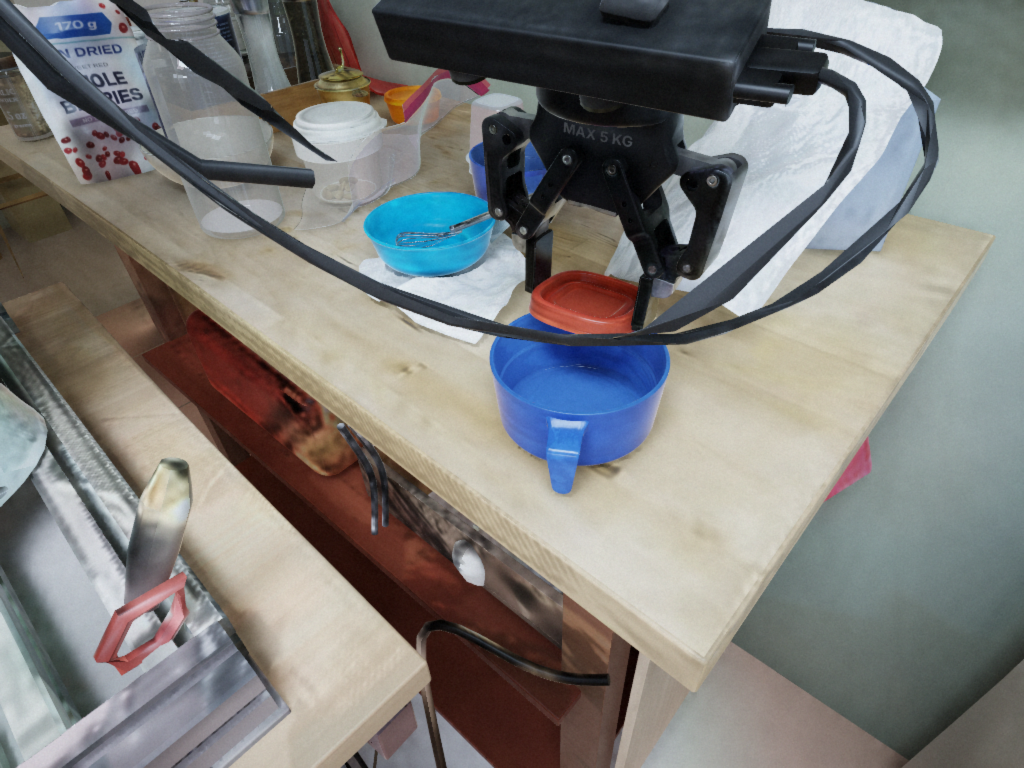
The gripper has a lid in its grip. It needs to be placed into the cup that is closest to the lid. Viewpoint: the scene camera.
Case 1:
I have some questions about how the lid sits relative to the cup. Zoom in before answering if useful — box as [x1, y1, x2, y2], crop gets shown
[450, 180, 760, 490]
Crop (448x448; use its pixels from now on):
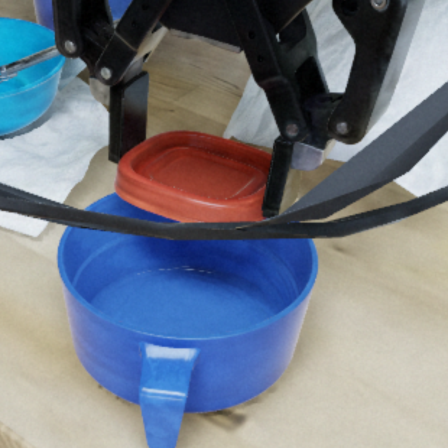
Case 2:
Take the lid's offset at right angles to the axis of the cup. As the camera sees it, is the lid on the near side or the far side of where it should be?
the far side
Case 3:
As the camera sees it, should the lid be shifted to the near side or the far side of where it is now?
the near side
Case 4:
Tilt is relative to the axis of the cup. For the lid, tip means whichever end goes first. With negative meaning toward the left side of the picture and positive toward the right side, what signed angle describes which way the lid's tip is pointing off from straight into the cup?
-5.1°
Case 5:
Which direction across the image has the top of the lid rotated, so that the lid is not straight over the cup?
Right
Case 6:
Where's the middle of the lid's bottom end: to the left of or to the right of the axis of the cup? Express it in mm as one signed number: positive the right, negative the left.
+6
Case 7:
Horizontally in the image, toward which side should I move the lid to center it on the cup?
The left.
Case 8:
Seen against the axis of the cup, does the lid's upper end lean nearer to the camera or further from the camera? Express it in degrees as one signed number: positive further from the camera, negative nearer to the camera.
+6.9
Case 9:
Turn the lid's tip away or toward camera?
away
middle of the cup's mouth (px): [185, 250]
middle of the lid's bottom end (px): [202, 189]
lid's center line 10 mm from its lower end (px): [205, 168]
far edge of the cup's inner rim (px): [190, 182]
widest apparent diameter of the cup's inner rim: 250 px
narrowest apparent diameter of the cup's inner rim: 151 px
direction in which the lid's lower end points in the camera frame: [-0.07, 0.83, 0.56]
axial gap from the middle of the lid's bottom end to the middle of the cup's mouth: 9 mm
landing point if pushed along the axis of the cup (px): [201, 207]
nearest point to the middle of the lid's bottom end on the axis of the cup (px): [186, 232]
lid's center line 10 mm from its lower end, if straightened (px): [203, 170]
